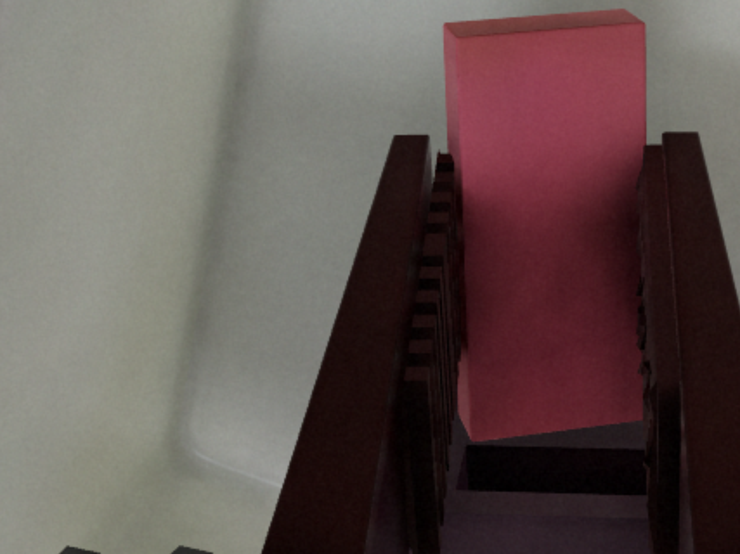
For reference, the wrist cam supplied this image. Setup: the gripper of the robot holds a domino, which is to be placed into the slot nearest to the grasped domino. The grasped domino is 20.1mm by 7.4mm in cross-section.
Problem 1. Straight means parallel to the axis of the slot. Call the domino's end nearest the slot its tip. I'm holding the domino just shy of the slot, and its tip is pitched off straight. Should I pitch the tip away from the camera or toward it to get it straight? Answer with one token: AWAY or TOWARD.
AWAY
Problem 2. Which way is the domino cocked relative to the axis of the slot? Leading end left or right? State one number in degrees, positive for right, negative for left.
-1
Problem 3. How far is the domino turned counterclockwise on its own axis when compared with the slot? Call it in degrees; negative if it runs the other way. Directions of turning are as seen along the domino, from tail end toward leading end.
20
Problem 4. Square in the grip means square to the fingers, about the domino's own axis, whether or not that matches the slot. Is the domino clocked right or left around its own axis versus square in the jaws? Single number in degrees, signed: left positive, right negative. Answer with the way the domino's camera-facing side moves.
-16
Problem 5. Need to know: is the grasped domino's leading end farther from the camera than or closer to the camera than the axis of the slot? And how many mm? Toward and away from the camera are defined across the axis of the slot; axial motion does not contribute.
Closer, 3.0 mm
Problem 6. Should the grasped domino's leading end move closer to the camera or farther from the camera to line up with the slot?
Farther
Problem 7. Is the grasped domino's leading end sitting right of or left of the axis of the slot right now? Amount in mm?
0.0 mm
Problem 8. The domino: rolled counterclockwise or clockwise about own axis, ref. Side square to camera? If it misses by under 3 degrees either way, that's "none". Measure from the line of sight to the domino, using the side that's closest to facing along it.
Counterclockwise
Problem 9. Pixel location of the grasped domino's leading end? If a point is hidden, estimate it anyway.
[552, 417]
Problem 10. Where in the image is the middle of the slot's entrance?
[554, 469]
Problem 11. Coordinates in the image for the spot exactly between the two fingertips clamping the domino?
[547, 224]
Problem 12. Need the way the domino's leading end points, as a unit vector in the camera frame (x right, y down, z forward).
[0.03, 0.95, 0.30]
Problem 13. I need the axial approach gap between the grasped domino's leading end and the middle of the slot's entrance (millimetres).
8.9 mm
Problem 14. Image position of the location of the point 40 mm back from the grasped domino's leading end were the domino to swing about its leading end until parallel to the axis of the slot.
[539, 85]
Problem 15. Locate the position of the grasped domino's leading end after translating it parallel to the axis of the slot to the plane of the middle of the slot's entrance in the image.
[555, 484]
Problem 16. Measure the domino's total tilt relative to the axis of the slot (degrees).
7 degrees
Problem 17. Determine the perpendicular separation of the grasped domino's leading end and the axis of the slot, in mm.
3.0 mm
